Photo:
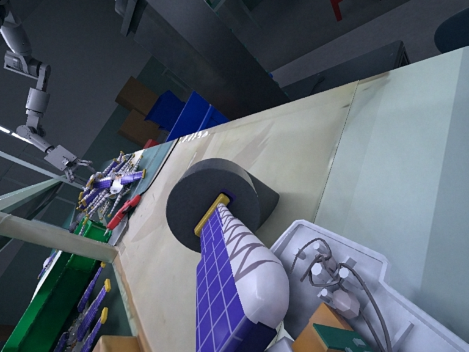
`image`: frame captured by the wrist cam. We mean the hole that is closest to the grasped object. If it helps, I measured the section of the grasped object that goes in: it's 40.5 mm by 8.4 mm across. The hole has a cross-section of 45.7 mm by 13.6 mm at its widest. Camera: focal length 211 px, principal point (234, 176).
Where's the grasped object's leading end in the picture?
(211, 213)

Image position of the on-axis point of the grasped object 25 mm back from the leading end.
(214, 224)

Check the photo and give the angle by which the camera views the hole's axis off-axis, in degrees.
26

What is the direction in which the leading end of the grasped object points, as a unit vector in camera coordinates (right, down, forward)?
[-0.22, -0.19, 0.96]

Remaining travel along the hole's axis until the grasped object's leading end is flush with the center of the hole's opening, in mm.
4 mm

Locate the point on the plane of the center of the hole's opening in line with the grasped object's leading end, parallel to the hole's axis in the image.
(211, 211)

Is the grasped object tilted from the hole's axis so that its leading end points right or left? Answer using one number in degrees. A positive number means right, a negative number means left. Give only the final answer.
-10

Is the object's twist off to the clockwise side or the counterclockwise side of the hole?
clockwise

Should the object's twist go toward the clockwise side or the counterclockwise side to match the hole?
counterclockwise

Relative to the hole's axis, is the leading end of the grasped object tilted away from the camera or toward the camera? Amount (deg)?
6 degrees away

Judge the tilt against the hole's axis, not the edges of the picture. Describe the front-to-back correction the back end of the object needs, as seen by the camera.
Leaning away from the camera

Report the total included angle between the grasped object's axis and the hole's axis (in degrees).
12
